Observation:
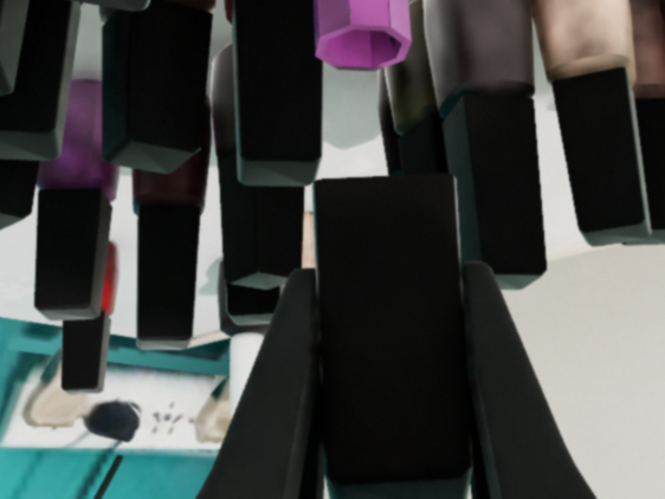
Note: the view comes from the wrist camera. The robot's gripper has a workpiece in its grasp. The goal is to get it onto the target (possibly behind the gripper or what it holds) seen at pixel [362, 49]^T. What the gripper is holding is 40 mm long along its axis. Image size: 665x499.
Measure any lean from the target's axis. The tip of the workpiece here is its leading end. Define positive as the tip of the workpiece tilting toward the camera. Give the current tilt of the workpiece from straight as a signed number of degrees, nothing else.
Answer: -15
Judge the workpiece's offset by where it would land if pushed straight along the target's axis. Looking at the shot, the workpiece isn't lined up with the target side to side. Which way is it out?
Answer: Right
